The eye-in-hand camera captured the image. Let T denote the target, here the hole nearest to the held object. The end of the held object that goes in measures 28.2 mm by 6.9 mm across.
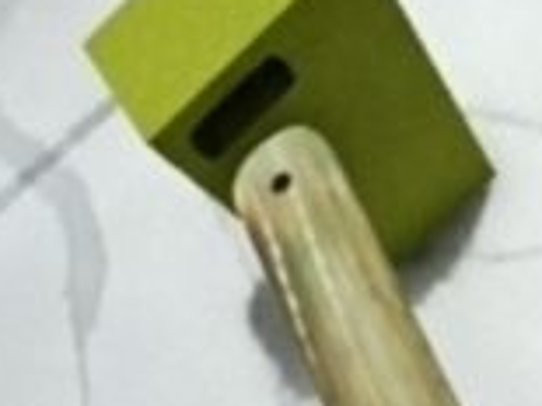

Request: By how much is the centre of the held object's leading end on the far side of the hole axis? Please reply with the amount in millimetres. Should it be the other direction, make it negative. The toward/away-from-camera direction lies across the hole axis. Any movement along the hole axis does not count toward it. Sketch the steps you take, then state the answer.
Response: Leading end at (268, 148), hole at (242, 108)
Gap along the axis ≈ 12.3 mm
Pushed straight in, it lands at (249, 123)
Its miss has a component of 16.0 px away from the camera
Scale that way ≈ 3.51 px/mm
Offset = 16.0 / 3.51 = 4.6 mm
Answer: 4.6
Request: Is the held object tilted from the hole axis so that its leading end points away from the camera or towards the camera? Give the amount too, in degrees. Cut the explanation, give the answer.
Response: 3° away
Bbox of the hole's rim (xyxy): [190, 56, 294, 160]
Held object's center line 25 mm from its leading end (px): (298, 210)
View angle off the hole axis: 36°
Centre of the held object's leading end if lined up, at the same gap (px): (262, 133)
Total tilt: 9°
